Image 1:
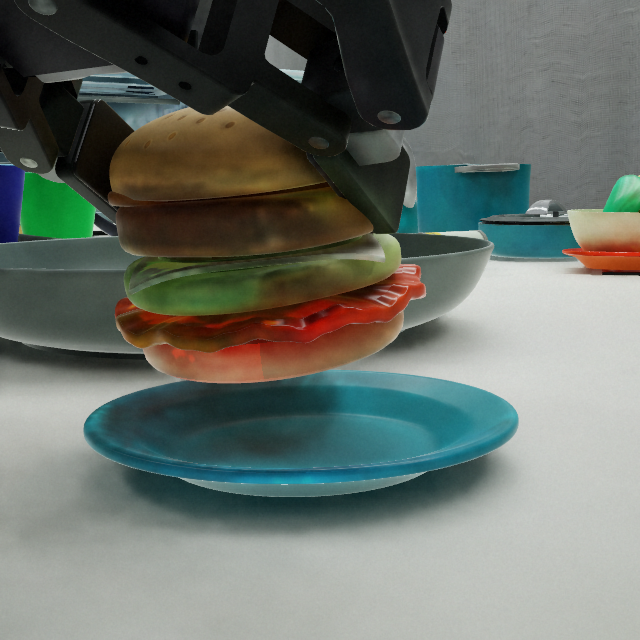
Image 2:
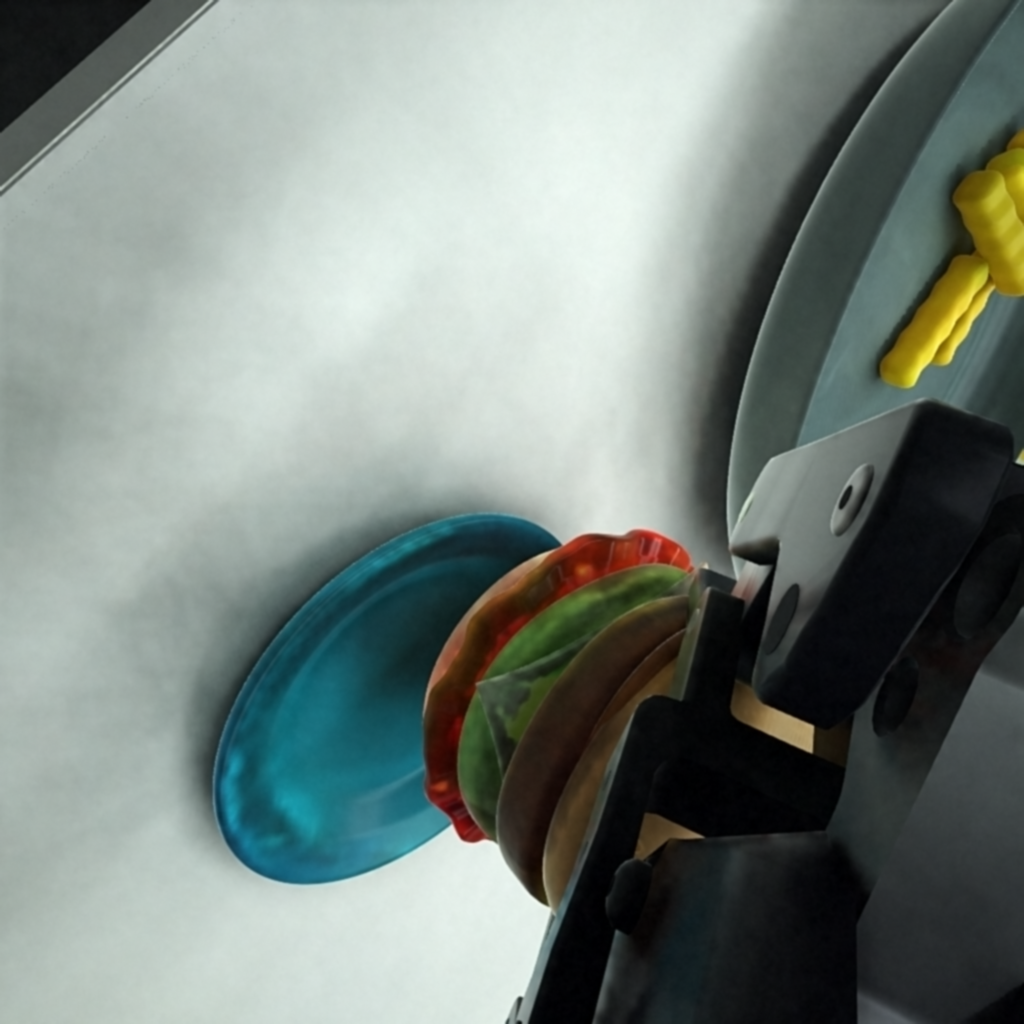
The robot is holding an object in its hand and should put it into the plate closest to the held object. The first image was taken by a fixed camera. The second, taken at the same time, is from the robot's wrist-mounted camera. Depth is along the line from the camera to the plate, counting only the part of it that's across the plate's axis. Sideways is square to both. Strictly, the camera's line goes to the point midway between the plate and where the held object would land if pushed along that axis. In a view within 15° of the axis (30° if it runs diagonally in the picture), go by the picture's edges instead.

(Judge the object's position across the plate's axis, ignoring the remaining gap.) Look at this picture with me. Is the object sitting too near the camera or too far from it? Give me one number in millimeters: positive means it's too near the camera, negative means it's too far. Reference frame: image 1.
-24.1 mm
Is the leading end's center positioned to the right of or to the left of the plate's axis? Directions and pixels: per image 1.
left
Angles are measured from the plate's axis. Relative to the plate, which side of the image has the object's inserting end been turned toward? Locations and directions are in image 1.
Right
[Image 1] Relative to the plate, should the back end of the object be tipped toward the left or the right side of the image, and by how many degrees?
Toward the right side, 5 degrees
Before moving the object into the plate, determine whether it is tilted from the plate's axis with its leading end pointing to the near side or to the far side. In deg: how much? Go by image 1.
far side, 5°
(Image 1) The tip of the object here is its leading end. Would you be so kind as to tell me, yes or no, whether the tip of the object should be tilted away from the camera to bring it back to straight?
No
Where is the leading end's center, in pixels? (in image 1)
(273, 350)
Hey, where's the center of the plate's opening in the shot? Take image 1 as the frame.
(301, 409)
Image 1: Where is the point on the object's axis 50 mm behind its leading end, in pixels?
(250, 154)
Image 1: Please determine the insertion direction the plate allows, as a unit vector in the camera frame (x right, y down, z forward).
[0.02, 0.99, 0.14]
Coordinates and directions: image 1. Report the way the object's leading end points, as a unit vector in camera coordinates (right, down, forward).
[0.10, 0.97, 0.22]
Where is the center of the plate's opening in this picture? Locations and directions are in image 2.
(431, 708)
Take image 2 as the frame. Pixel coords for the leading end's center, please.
(537, 664)
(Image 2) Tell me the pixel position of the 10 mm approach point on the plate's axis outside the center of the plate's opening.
(456, 735)
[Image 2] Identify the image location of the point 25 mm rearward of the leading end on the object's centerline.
(607, 726)
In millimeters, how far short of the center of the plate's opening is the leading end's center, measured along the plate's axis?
10.1 mm
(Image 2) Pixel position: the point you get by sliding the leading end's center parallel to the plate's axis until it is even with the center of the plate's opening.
(509, 641)
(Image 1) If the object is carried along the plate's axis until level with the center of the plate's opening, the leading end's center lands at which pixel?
(274, 388)
